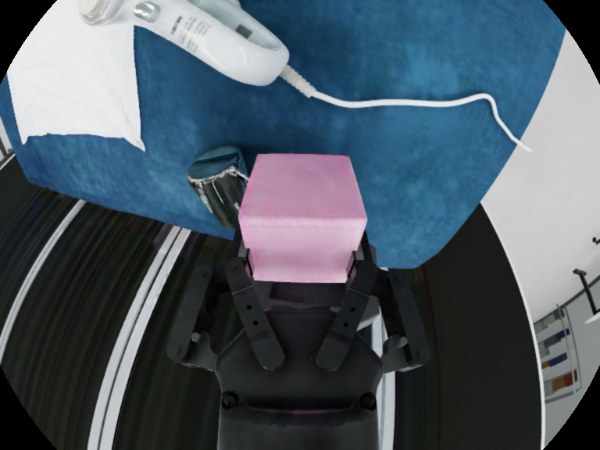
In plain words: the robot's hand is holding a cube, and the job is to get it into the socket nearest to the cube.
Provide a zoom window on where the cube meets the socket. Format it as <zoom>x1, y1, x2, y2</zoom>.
<zoom>180, 150, 390, 360</zoom>
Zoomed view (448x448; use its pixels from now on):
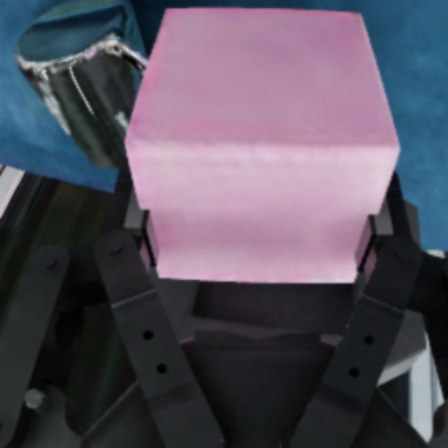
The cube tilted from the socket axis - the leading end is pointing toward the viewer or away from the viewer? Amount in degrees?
0 degrees
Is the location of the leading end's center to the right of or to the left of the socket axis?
Left
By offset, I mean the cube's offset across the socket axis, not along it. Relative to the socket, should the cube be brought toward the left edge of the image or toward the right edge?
It should be brought toward the right edge.
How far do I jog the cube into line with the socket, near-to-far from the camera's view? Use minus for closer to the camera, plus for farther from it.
-3.2 mm
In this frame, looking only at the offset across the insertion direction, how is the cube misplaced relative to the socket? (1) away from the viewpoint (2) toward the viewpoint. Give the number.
1
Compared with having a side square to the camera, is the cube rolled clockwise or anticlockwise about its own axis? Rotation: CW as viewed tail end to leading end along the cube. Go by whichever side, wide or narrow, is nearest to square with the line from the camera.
Anticlockwise
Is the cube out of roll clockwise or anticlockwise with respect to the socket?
Anticlockwise
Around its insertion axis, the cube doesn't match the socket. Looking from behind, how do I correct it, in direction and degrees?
Clockwise by 7°
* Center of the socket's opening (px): [280, 256]
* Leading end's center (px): [257, 206]
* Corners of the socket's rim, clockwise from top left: [216, 187], [360, 204], [357, 337], [185, 315]
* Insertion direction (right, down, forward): [-0.03, 0.68, 0.73]
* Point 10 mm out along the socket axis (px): [282, 244]
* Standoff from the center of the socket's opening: 30.8 mm
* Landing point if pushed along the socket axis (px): [255, 248]
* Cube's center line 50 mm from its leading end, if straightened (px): [262, 111]
